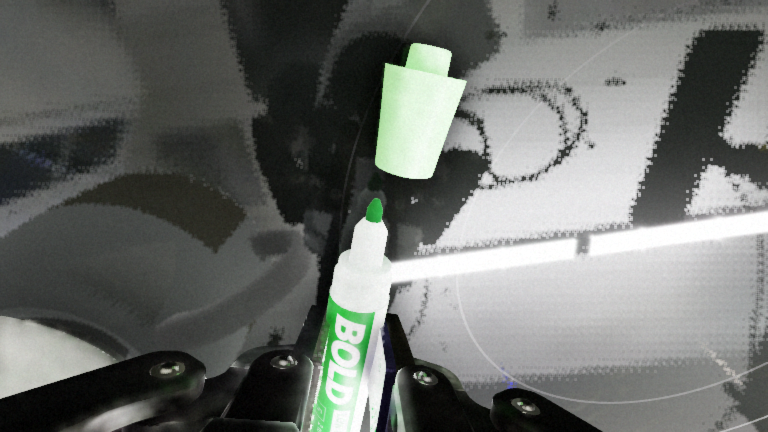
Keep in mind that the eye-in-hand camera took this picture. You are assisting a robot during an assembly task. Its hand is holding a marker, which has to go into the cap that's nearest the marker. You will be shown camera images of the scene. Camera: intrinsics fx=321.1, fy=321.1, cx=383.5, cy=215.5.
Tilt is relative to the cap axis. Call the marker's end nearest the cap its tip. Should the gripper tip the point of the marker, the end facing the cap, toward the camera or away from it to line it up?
Toward the camera
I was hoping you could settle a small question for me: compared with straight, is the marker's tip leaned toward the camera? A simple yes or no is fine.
No
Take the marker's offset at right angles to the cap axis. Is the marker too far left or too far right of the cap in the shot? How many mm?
Left, 5 mm
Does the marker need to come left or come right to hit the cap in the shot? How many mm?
Right, 5 mm
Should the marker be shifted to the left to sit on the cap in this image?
No
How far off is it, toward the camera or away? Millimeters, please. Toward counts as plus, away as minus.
+2 mm
